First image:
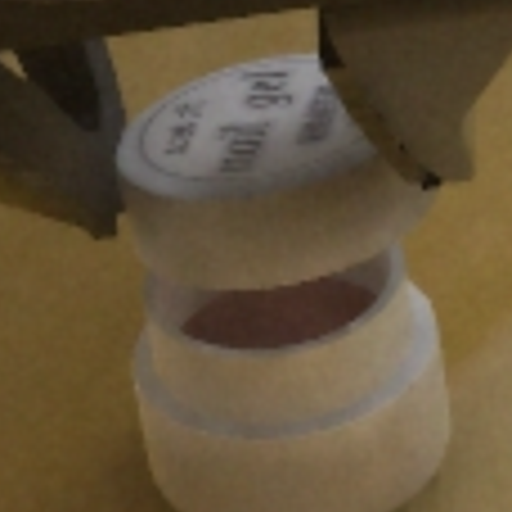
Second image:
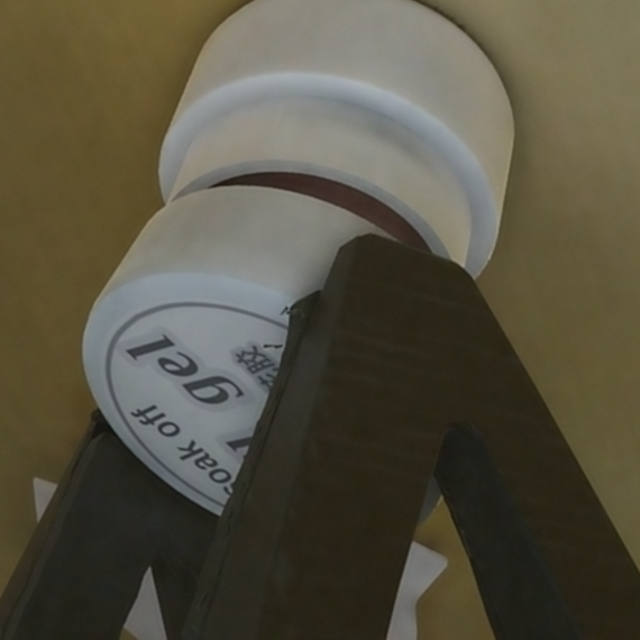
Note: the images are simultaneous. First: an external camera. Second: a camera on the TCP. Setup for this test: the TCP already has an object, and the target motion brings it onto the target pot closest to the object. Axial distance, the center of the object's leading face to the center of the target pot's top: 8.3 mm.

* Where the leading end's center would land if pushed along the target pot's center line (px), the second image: [321, 262]
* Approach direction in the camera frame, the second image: [0.25, -0.65, 0.72]
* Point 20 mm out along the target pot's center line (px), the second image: [255, 444]
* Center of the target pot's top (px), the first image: [273, 276]
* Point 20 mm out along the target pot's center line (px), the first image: [248, 125]
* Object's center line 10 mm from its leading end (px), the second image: [259, 411]
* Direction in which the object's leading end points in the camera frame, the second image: [0.40, -0.60, 0.69]
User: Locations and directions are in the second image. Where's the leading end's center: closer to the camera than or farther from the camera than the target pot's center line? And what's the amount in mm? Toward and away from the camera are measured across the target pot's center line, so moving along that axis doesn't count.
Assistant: Closer, 2.2 mm
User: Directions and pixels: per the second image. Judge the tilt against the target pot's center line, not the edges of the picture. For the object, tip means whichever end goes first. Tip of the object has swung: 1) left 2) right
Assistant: 2
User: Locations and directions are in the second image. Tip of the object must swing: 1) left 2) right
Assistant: 1
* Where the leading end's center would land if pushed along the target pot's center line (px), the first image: [295, 275]
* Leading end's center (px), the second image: [302, 328]
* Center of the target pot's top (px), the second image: [304, 273]
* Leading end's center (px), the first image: [285, 213]
